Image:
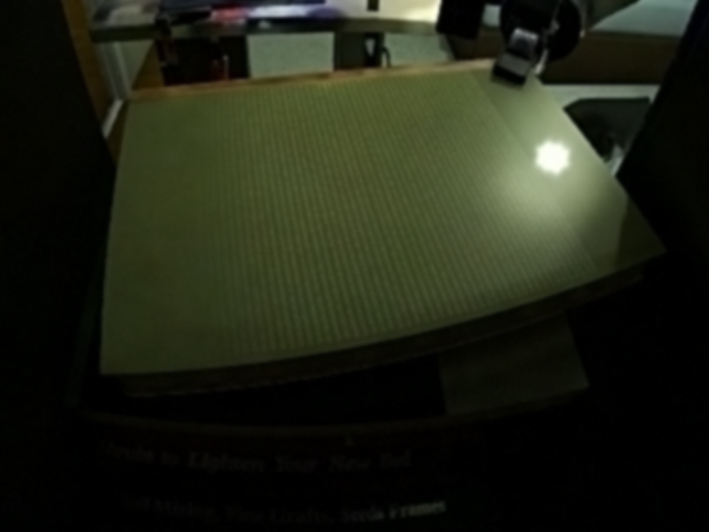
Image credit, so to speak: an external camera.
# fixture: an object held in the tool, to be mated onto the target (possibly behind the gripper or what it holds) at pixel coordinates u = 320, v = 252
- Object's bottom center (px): [371, 206]
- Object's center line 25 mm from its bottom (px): [375, 172]
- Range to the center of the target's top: 24.7 cm
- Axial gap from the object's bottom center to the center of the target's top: 16.1 mm
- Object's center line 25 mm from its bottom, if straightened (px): [374, 172]
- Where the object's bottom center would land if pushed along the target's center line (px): [369, 225]
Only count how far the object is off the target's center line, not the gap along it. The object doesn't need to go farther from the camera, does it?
No, it doesn't.
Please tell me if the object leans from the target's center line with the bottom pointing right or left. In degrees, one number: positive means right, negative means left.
-0.8
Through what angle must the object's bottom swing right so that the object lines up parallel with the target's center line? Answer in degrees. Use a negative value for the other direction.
0.8
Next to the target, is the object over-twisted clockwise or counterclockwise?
counterclockwise
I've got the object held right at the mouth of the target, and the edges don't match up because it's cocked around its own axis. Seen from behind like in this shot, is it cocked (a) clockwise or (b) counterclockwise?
b
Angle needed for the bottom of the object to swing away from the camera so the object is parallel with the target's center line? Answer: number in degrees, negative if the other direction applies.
-0.3
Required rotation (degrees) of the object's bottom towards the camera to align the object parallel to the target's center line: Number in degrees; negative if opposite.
0.3
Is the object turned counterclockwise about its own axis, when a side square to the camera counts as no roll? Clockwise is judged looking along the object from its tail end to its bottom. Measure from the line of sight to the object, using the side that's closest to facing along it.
Yes
